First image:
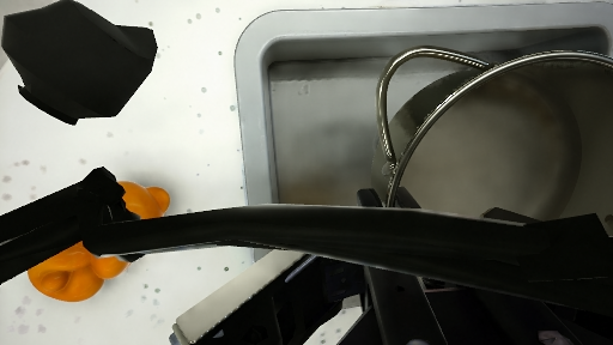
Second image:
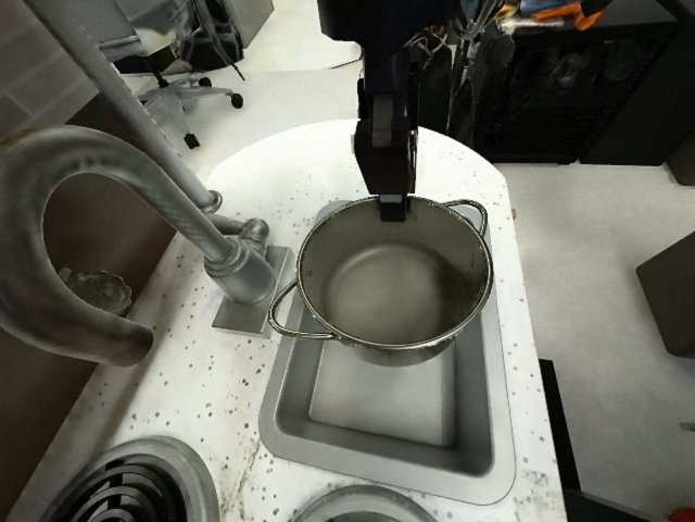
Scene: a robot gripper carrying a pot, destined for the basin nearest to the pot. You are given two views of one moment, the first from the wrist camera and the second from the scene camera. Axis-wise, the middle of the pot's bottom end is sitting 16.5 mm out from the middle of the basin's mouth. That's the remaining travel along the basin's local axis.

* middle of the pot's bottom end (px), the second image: x=390, y=300
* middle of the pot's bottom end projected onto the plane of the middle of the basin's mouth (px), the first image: x=448, y=163
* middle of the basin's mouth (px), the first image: x=447, y=164
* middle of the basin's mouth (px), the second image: x=388, y=305
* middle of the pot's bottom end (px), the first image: x=464, y=169
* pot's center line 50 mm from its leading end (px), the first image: x=517, y=200
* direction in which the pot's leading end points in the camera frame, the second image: [0.13, 0.62, 0.77]
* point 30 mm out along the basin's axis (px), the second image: x=389, y=292
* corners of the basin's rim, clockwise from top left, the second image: x=329, y=207, x=474, y=215, x=495, y=482, x=269, y=432
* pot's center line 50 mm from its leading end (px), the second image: x=389, y=264
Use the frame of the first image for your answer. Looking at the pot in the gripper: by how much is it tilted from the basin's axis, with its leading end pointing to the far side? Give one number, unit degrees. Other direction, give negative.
6
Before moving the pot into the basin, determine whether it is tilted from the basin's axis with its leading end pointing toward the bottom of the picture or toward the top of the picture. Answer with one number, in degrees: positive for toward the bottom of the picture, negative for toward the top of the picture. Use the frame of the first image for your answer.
-5
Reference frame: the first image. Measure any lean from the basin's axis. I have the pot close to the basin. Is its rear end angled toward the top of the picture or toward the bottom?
Bottom
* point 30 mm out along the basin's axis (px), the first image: x=477, y=176
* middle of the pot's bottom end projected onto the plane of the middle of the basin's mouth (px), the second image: x=389, y=307
